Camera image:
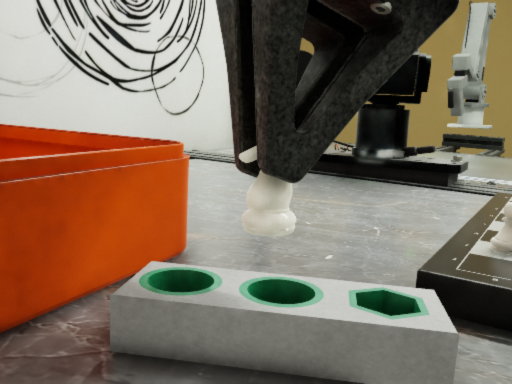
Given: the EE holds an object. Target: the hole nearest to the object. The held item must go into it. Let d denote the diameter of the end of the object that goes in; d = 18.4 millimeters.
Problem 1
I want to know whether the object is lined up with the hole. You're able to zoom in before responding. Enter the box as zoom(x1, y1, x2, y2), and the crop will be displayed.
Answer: zoom(170, 120, 350, 300)
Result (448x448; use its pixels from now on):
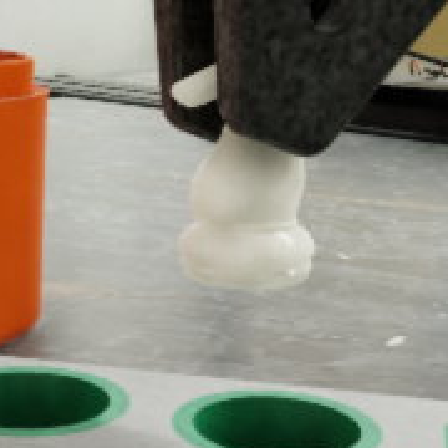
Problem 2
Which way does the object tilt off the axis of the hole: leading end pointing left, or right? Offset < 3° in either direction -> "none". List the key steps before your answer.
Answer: Leading end at [245, 274]
10 mm back along its center line: [247, 202]
If it were straight, that would be at [249, 202]
The difference has a component of 2.2 px left
At about 7.4 px/mm, that's 2.2 / 7.4 = 0.3 mm
Its tail end leans asin(0.3 / 10) = 2° that way, so its leading end points right
Answer: none
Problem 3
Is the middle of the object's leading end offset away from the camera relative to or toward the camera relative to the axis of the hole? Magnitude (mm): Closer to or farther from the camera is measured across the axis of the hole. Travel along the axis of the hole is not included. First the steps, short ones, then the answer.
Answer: Leading end at [245, 274], hole at [276, 425]
Gap along the axis ≈ 21.5 mm
Pushed straight in, it lands at [236, 424]
Its miss has a component of 2.4 px toward the camera
Scale that way ≈ 2.56 px/mm
Offset = 2.4 / 2.56 = 0.9 mm
Answer: 0.9 mm toward
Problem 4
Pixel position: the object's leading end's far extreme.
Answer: [247, 260]
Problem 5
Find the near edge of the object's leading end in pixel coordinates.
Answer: [243, 290]
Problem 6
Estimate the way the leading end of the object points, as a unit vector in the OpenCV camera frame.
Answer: [-0.03, 0.99, 0.16]
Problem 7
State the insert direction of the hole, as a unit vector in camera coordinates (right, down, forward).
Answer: [-0.06, 0.98, 0.17]
